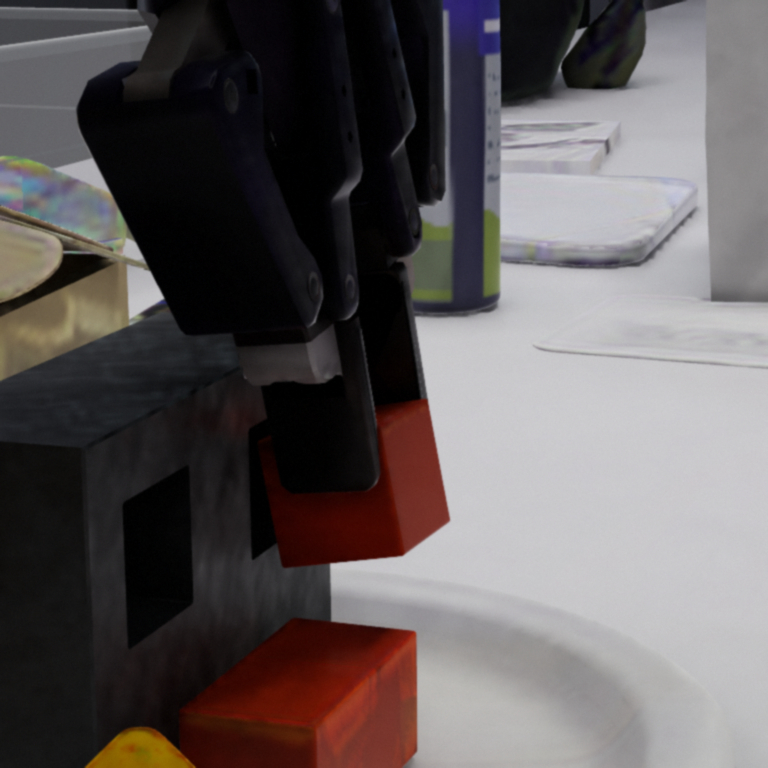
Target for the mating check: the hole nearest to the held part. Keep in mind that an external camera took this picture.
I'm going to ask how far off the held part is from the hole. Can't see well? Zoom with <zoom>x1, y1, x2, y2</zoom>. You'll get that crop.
<zoom>190, 350, 490, 650</zoom>
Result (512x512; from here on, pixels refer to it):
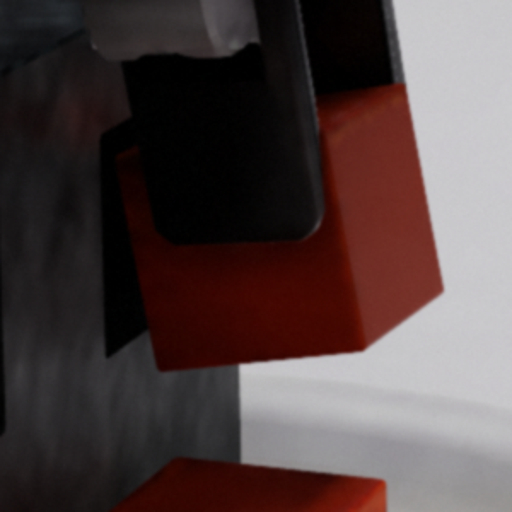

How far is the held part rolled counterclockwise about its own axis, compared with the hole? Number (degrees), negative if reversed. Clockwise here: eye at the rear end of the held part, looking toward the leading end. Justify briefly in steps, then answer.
Across its leading end, its midline runs from (159, 131) to (201, 343)
Matched to the hole, that would run from (158, 131) to (202, 343)
So it's rolled about 1° clockwise
So: -1

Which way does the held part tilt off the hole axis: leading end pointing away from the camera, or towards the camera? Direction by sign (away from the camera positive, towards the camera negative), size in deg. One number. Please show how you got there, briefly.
If it were straight, the held part would be seen about 69° from end-on
It's seen about 64° from end-on
Its rear end leans 69 - 64 = 5° towards the camera, so its leading end points away from the camera
So: 5

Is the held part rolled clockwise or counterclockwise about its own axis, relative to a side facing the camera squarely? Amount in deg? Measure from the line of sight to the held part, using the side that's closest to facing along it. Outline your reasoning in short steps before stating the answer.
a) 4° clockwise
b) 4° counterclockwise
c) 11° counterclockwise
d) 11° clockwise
Across its leading end, its midline runs from (159, 131) to (201, 343)
Square to the camera, that would run from (168, 128) to (193, 347)
So it's rolled about 11° counterclockwise
So: c

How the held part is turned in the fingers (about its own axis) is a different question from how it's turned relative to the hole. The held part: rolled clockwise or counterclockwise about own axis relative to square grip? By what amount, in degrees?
clockwise, 9°

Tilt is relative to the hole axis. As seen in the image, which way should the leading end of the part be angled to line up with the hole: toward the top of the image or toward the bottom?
top

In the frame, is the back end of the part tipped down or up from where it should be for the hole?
up
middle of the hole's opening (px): (148, 218)
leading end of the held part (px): (180, 237)
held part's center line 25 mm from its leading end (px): (360, 217)
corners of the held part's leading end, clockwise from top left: (111, 155), (205, 107), (245, 314), (155, 374)
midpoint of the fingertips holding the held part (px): (294, 186)
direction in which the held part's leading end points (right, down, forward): [-0.91, 0.12, 0.40]
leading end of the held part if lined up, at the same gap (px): (185, 221)
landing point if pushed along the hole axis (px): (143, 234)
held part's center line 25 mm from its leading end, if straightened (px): (366, 253)
